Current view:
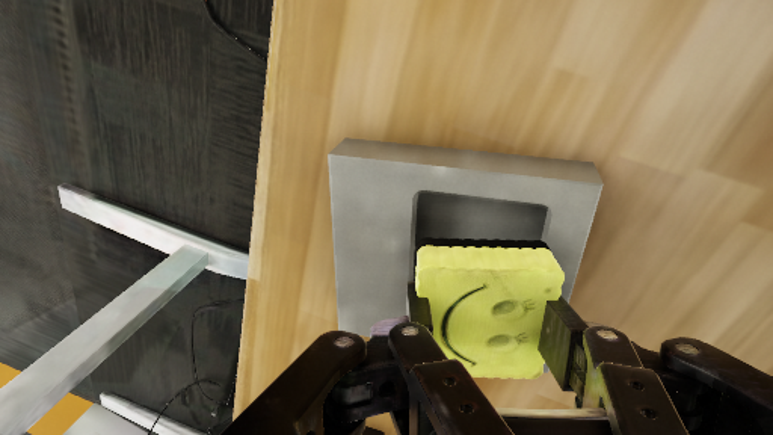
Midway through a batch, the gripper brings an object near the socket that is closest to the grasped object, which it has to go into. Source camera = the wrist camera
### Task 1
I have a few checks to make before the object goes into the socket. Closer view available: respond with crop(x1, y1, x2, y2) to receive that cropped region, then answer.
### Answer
crop(310, 125, 620, 435)
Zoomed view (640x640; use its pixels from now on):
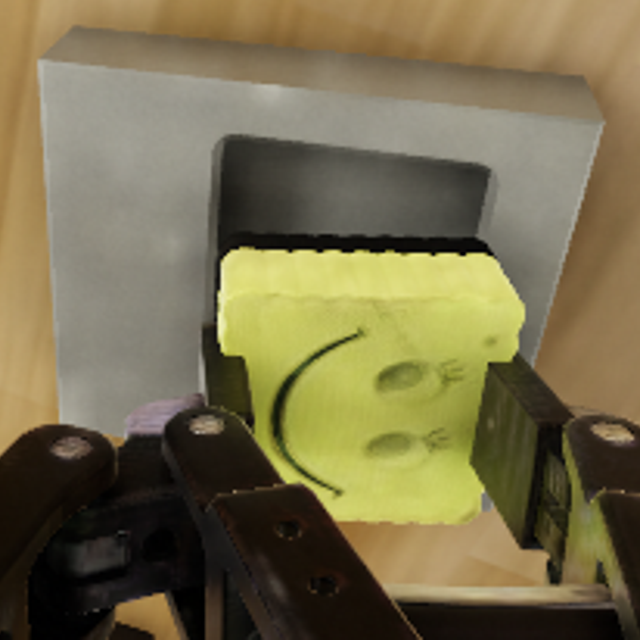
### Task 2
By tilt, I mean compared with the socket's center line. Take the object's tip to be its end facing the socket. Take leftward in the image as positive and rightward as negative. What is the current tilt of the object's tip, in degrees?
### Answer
13°
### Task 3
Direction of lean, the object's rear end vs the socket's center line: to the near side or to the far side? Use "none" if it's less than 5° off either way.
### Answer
none
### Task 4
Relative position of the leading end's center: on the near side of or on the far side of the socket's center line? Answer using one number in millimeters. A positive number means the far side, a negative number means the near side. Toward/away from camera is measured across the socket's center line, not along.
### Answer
9.6
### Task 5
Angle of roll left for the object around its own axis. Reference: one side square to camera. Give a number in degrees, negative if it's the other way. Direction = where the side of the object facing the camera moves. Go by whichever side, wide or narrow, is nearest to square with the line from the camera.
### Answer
-18
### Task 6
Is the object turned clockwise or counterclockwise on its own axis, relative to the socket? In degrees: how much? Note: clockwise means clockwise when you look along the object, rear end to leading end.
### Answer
0°
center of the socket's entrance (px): (336, 268)
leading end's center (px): (341, 347)
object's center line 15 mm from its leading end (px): (354, 397)
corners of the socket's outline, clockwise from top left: (212, 130), (504, 166), (450, 394), (201, 350)
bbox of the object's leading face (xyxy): [206, 228, 494, 452]
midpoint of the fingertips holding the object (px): (344, 371)
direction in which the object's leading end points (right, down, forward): [0.03, -0.43, 0.90]
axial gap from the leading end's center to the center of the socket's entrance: 13.1 mm
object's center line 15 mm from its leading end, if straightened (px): (334, 399)
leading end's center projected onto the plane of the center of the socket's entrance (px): (345, 308)
